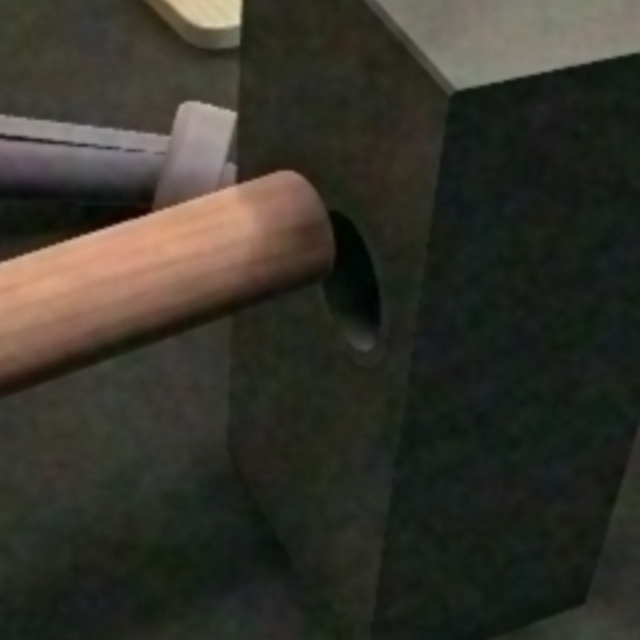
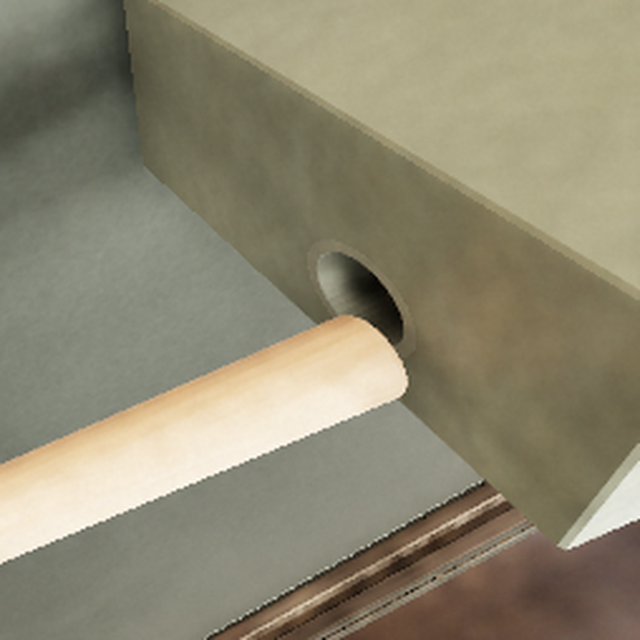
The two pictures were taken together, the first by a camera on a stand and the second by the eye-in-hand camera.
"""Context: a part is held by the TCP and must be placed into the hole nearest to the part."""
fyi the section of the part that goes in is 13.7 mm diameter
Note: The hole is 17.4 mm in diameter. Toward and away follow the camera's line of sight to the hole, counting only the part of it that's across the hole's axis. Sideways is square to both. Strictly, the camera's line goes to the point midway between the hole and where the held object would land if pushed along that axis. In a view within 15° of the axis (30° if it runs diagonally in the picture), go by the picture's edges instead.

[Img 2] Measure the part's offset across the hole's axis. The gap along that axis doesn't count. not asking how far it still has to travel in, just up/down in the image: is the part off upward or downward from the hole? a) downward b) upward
a
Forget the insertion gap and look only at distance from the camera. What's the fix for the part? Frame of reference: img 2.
Move it away from the camera.
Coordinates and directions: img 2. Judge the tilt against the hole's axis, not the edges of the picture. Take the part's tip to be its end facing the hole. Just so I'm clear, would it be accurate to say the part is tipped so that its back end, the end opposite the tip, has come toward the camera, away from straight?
No
